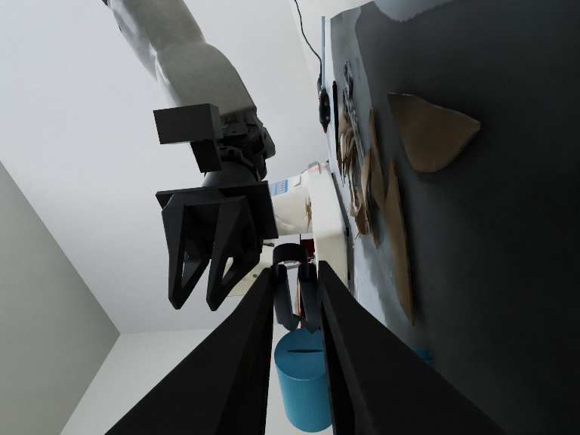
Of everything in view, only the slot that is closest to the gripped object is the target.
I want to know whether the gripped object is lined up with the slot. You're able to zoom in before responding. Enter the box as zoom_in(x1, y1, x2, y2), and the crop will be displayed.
zoom_in(210, 210, 400, 400)
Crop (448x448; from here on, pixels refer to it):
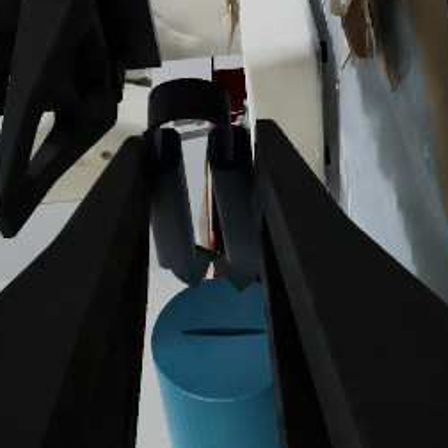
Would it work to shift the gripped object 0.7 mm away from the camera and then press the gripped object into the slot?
Not yet. That move goes the wrong way. Swing the gripped object's tail end 29.5° away from the camera, pivoting on its leading end. Shift the gripped object 0.7 mm toward the camera. Then guide it straight in.
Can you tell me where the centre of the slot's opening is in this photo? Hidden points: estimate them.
(223, 331)
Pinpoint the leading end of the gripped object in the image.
(217, 290)
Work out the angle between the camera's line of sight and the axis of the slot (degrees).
41.1°
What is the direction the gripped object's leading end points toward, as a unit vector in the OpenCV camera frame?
[0.08, 0.60, 0.80]
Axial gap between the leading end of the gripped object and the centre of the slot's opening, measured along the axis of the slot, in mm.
14.3 mm
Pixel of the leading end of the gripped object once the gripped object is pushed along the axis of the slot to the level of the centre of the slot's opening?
(223, 329)
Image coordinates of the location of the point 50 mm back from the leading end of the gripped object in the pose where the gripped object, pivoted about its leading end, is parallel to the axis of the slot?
(196, 131)
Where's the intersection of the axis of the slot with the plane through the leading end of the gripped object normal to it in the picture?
(218, 292)
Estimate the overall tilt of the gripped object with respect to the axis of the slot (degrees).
29.5°
